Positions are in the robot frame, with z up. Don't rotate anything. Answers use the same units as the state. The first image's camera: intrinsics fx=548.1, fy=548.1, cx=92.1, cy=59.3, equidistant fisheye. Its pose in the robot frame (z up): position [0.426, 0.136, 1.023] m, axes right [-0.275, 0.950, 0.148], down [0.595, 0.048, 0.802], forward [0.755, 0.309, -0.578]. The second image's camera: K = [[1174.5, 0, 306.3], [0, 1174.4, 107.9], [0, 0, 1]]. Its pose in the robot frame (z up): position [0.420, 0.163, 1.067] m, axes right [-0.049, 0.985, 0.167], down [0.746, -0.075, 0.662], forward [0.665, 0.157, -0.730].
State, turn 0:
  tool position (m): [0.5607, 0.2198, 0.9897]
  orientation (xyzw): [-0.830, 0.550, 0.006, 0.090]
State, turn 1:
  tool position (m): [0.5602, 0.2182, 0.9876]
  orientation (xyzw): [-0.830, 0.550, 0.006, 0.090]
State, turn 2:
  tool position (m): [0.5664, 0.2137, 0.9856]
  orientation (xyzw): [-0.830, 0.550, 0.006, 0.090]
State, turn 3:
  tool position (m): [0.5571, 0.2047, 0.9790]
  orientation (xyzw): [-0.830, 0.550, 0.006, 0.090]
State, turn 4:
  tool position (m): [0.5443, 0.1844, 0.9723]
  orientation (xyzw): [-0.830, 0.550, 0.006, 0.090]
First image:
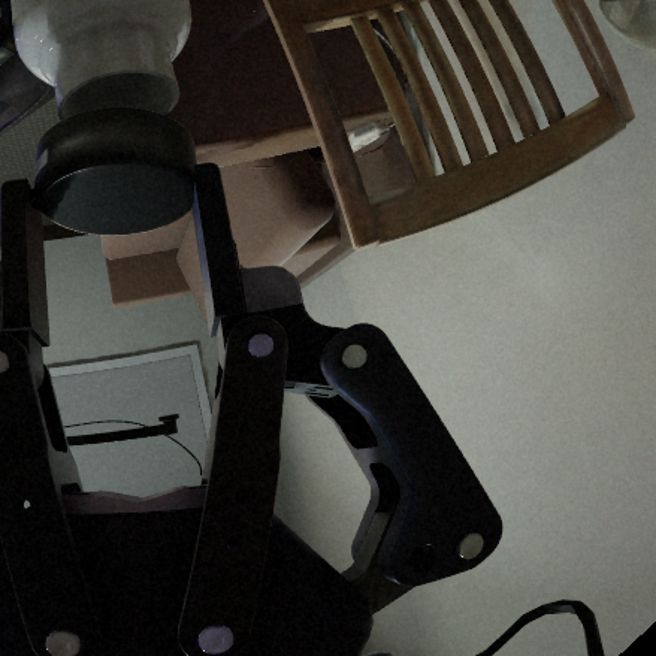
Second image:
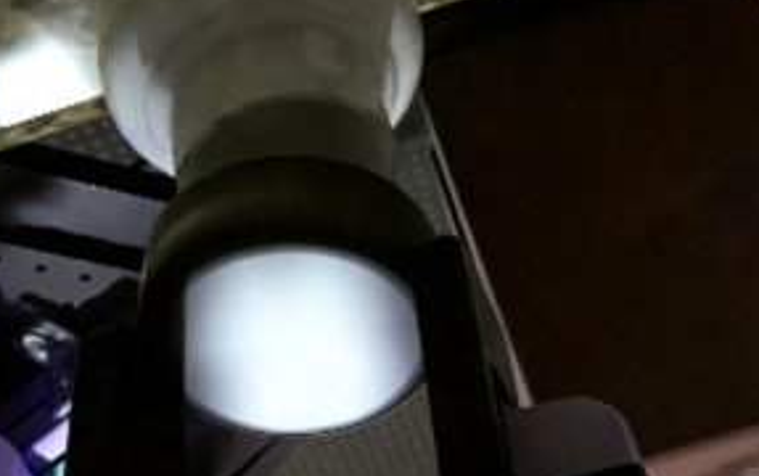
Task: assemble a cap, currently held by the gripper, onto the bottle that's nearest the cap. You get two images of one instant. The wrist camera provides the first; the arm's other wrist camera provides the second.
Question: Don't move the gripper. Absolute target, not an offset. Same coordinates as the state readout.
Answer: [0.5443, 0.1844, 0.9723]
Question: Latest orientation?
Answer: [-0.830, 0.550, 0.006, 0.090]
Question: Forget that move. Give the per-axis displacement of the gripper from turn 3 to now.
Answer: [-0.0128, -0.0203, -0.0067]
